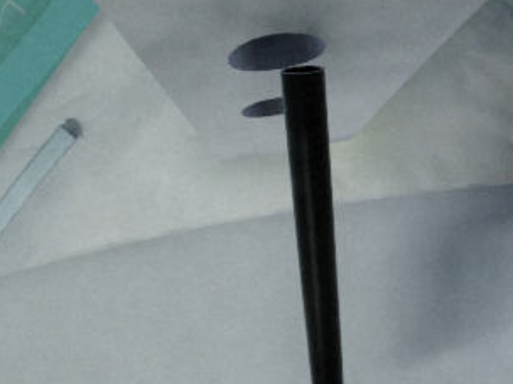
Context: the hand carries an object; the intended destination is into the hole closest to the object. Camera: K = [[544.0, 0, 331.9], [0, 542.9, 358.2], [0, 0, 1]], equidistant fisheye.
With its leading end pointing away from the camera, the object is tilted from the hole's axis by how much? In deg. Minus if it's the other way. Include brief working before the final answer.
If it were straight, the object would be seen about 74° from end-on
It's seen about 98° from end-on
Its back end leans 98 - 74 = 24° away from the camera, so its leading end points toward the camera
Final answer: -24
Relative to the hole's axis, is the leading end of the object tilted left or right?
Right
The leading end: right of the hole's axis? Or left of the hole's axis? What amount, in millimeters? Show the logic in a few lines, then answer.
Leading end at [302, 69], hole at [277, 53]
Gap along the axis ≈ 1.7 mm
Pushed straight in, it lands at [299, 50]
Its miss has a component of 21.9 px right
Scale that way ≈ 12.5 px/mm
Offset = 21.9 / 12.5 = 1.8 mm
Final answer: Right, 1.8 mm
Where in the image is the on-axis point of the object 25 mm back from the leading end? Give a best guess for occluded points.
[322, 321]
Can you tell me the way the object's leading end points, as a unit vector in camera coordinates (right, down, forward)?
[-0.06, -0.78, -0.63]
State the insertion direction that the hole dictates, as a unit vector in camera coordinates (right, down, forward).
[-0.18, -0.95, -0.25]
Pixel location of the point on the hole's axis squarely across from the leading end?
[280, 72]
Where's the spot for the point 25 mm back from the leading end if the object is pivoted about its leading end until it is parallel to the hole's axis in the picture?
[356, 365]
